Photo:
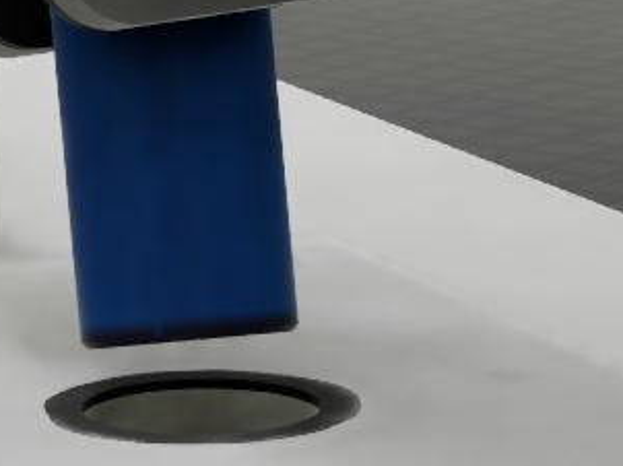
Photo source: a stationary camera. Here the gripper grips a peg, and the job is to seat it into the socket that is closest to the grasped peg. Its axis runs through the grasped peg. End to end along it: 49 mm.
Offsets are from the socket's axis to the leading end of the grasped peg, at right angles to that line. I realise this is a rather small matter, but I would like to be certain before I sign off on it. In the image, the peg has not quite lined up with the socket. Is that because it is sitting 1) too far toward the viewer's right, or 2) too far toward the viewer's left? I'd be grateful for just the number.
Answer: 2

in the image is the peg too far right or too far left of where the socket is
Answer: too far left

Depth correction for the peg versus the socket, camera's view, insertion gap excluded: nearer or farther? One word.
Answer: nearer

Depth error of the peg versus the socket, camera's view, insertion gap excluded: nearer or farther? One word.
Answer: farther

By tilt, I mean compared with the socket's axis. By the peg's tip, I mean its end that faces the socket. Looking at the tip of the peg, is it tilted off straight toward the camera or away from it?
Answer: Toward

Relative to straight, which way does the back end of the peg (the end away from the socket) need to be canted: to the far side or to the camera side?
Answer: Camera side

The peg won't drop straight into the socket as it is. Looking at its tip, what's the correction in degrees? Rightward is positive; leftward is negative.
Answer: -4°
